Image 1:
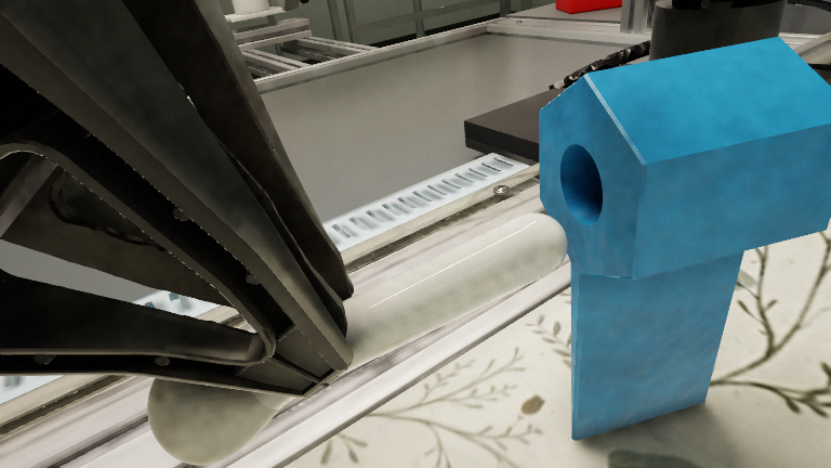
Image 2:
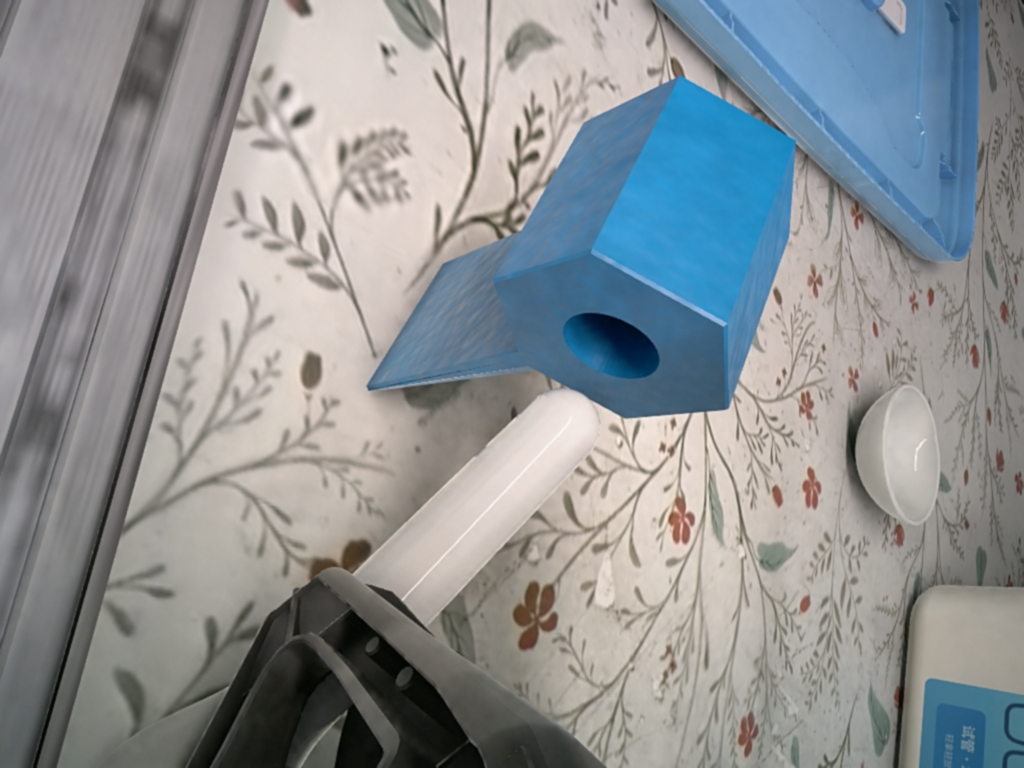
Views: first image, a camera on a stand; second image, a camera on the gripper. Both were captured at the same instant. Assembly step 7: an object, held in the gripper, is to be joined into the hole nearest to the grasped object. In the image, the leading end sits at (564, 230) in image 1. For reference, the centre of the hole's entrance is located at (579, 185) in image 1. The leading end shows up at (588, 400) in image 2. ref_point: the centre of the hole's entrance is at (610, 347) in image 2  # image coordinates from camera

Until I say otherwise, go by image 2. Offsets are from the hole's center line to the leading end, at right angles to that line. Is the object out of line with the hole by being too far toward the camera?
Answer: No

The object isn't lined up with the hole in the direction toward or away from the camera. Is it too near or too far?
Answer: Too far

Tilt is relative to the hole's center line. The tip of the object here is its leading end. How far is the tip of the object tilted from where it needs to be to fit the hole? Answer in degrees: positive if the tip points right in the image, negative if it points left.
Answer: +19.4°

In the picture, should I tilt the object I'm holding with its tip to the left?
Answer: Yes

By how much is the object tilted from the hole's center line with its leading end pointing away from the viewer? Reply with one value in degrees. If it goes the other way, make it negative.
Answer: -11.7
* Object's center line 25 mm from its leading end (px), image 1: (454, 283)
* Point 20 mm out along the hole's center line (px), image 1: (489, 205)
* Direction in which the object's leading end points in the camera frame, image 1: [0.88, -0.45, -0.17]
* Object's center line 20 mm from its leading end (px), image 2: (507, 481)
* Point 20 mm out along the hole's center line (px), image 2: (565, 445)
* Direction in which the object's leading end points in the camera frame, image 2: [0.70, -0.68, 0.22]
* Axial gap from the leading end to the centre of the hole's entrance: 6.4 mm
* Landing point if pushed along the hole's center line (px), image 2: (601, 371)
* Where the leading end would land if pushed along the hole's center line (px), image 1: (592, 223)

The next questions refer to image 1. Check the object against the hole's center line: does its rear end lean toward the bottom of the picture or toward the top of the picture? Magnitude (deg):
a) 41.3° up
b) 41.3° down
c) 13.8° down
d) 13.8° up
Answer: c

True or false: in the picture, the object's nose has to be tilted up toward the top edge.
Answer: False
